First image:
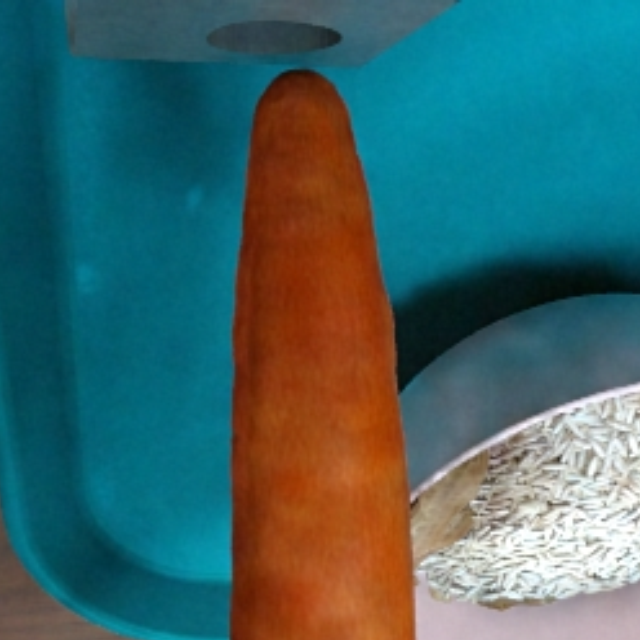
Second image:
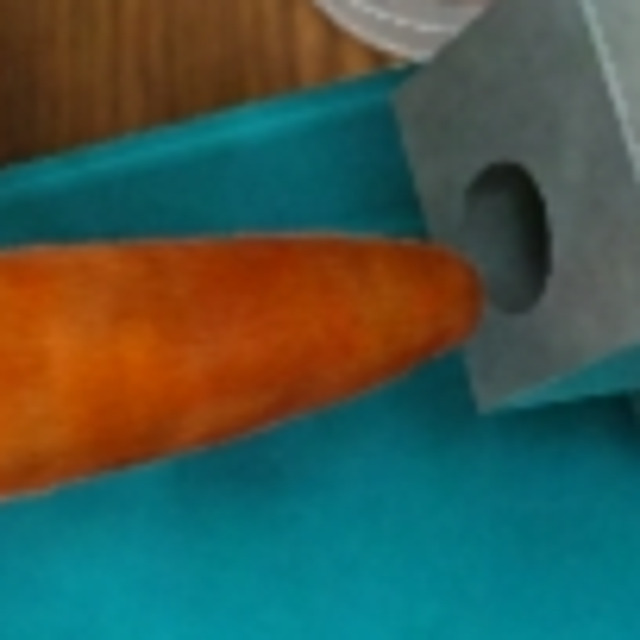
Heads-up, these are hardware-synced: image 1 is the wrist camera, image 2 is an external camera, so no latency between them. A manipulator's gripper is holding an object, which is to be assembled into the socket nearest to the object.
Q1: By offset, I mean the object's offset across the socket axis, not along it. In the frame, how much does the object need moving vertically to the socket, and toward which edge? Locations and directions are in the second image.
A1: 5 mm, toward the top edge

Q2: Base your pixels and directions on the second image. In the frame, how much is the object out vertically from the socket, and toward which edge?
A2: 5 mm, toward the bottom edge

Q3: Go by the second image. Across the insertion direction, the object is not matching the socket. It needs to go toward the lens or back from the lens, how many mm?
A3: Toward the lens, 3 mm.

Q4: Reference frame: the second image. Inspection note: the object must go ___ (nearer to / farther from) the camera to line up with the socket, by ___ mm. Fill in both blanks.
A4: Nearer to, 3 mm
